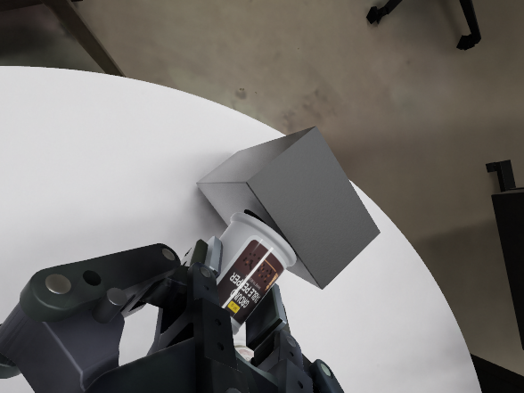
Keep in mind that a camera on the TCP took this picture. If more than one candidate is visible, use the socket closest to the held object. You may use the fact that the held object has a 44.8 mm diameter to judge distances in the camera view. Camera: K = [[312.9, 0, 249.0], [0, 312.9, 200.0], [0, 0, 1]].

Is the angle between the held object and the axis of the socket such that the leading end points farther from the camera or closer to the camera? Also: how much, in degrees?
Farther, 4 degrees
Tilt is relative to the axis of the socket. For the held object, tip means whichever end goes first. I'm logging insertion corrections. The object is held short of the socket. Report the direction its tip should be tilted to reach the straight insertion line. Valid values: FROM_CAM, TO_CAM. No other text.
TO_CAM
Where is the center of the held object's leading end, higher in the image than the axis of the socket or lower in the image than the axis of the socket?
Higher
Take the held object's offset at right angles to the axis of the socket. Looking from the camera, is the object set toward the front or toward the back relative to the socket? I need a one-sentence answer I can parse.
It is set toward the front.
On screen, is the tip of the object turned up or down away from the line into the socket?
up
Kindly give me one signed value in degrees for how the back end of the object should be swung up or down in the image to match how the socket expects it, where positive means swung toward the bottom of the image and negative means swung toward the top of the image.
-11°
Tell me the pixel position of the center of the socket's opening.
(267, 237)
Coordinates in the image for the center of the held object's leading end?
(264, 237)
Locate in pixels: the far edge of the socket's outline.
(262, 241)
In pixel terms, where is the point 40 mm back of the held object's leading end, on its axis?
(220, 294)
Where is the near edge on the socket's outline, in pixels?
(274, 231)
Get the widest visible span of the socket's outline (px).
73 px
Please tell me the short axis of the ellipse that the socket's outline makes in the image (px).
15 px
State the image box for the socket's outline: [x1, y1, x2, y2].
[243, 209, 292, 265]
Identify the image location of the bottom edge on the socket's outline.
(291, 265)
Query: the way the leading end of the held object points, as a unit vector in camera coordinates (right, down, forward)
[0.61, -0.73, 0.32]
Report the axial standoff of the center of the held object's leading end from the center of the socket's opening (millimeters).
4.8 mm
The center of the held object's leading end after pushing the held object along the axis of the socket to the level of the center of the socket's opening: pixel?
(270, 231)
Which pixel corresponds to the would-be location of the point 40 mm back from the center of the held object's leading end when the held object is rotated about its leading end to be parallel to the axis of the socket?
(210, 284)
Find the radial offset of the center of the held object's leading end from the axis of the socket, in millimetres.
17.2 mm
